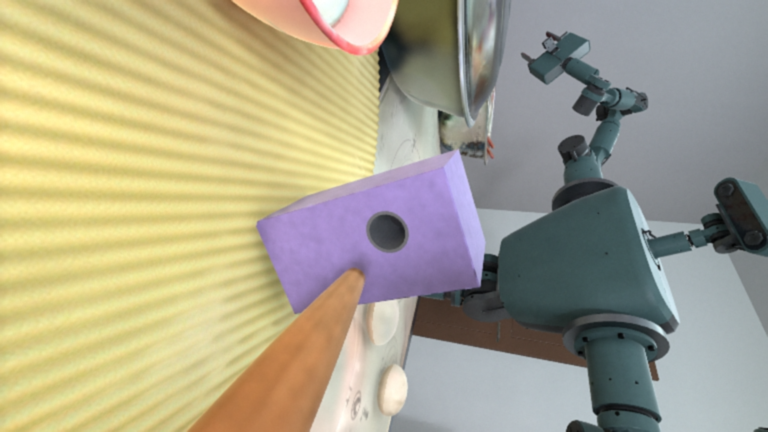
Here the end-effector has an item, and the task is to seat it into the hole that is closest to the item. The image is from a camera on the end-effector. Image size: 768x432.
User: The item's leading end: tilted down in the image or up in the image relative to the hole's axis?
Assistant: Up
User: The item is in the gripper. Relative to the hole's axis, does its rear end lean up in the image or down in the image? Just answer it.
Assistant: Down
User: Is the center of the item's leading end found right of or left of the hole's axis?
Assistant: Left
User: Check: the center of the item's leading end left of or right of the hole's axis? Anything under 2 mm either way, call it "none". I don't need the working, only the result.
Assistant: Left
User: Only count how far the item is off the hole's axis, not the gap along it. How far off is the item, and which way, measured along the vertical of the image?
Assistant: 6 mm toward the bottom
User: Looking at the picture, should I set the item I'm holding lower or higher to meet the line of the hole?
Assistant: higher
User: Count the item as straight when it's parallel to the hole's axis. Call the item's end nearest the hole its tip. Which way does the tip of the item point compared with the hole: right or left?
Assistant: Left
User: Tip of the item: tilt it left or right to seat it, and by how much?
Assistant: Right by 2.0°
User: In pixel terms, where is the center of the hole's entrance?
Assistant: (387, 232)
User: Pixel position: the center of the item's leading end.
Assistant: (356, 276)
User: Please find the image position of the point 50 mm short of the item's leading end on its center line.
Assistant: (285, 385)
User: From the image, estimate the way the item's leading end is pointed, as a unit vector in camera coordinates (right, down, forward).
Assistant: [0.28, -0.38, 0.88]
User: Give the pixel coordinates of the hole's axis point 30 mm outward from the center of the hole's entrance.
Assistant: (362, 261)
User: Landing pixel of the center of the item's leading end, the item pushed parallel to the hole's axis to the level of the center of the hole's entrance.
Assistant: (381, 244)
